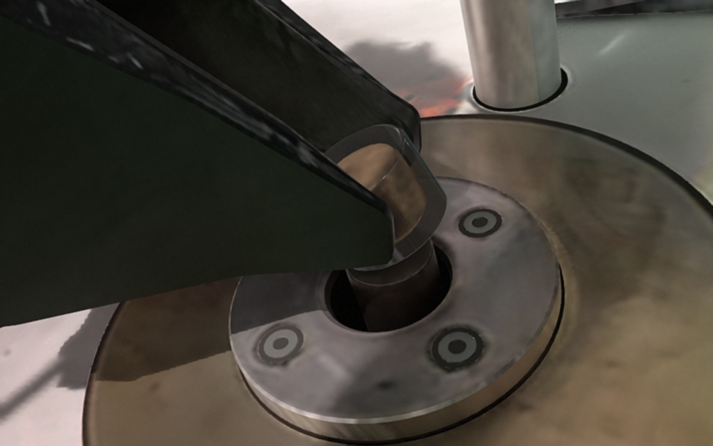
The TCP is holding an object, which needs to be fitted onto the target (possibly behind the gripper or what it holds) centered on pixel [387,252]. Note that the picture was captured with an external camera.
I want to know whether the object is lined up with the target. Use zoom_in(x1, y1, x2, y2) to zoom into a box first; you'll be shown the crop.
zoom_in(320, 130, 520, 330)
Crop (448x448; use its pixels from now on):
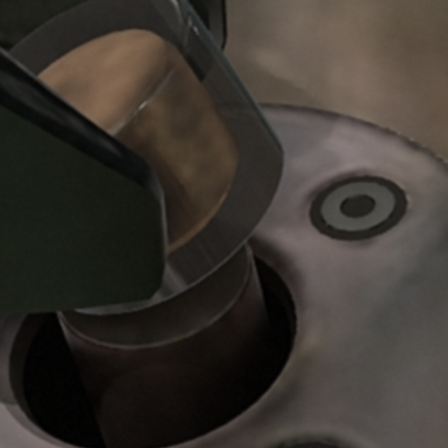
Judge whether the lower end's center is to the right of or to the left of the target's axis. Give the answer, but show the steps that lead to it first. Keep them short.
Lower end at (164, 213), target at (150, 273)
Gap along the axis ≈ 4.3 mm
Pushed straight on, it lands at (175, 248)
Its miss has a component of 30.1 px to the right
Scale that way ≈ 11.04 px/mm
Offset = 30.1 / 11.04 = 2.7 mm
Answer: right
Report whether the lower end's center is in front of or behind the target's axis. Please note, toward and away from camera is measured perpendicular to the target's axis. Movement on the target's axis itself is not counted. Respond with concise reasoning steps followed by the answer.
Lower end at (164, 213), target at (150, 273)
Gap along the axis ≈ 4.3 mm
Pushed straight on, it lands at (175, 248)
Its miss has a component of 16.5 px away from the viewer
Scale that way ≈ 7.21 px/mm
Offset = 16.5 / 7.21 = 2.3 mm
Answer: behind
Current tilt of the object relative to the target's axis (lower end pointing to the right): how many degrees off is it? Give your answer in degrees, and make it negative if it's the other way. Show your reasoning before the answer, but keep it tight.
Lower end at (164, 213)
10 mm back along its center line: (106, 135)
If it were straight, that would be at (139, 127)
The difference has a component of 33.7 px to the left
At about 11.61 px/mm, that's 33.7 / 11.61 = 2.9 mm
Its rear end leans asin(2.9 / 10) = 17° that way, so its lower end points to the right
Answer: 17
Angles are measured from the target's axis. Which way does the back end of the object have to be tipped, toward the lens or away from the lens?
Toward the lens
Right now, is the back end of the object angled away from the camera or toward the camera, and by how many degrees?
Away from the camera, 5 degrees
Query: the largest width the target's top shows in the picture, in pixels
204 px
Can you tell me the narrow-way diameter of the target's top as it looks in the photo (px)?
134 px
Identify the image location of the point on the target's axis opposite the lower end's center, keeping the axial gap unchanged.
(140, 238)
